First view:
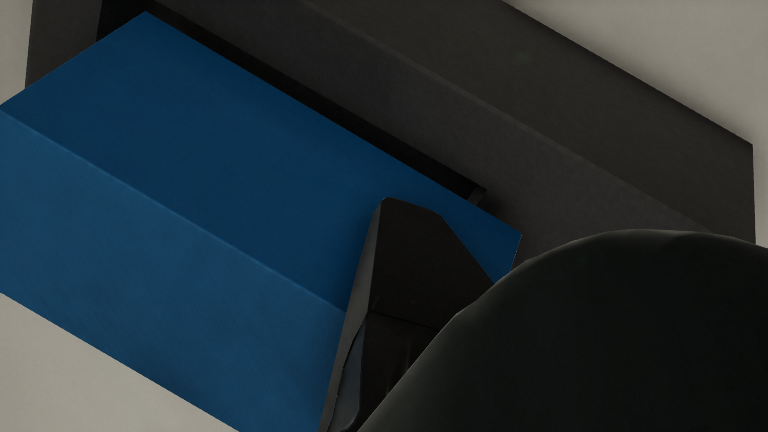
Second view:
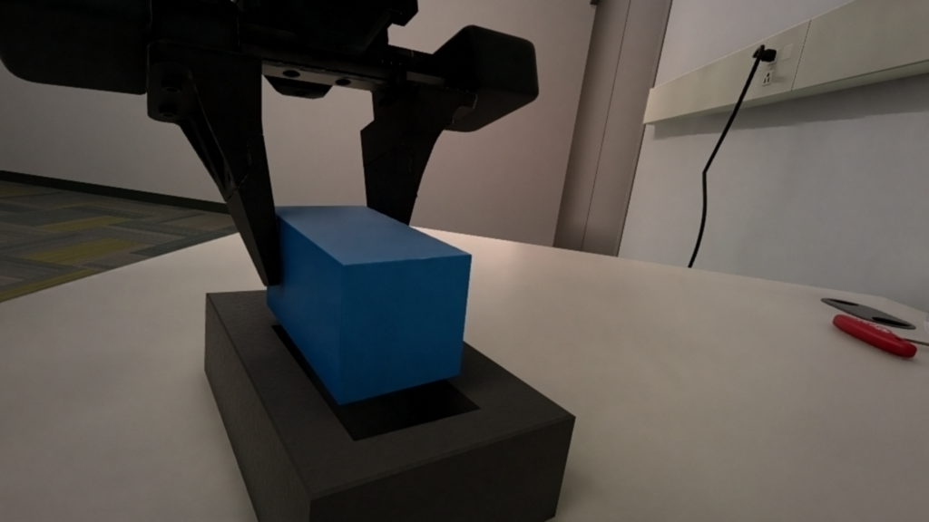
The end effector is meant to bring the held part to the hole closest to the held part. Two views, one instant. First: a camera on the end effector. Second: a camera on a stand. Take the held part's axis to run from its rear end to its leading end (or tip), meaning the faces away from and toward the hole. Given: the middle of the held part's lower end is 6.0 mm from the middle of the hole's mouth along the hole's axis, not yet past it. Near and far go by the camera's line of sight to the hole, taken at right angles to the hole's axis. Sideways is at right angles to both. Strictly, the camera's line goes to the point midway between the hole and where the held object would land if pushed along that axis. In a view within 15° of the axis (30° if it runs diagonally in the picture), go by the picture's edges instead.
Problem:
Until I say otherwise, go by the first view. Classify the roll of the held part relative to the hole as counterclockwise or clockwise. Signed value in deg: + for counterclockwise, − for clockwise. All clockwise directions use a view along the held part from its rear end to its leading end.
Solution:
-1

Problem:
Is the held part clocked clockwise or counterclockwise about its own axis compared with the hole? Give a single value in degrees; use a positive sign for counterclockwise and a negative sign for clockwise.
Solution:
-1

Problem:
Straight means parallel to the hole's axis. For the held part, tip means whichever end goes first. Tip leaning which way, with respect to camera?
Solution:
Away from the camera.

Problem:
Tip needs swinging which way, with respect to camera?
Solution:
Toward the camera.
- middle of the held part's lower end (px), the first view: (298, 195)
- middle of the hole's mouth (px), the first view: (267, 157)
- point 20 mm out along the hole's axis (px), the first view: (221, 215)
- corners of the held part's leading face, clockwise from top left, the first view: (145, 9), (523, 232), (428, 353), (105, 163)
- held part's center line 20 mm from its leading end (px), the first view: (254, 254)
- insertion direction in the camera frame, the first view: [0.32, -0.60, 0.74]
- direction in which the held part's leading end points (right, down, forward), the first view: [0.31, -0.55, 0.77]
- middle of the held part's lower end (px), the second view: (352, 335)
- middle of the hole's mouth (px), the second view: (363, 362)
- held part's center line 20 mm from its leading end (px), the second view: (354, 283)
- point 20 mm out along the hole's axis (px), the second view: (369, 308)
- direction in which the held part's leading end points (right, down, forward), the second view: [-0.10, 0.96, 0.27]
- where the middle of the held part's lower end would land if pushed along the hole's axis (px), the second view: (350, 351)
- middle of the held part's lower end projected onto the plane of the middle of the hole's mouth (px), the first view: (310, 178)
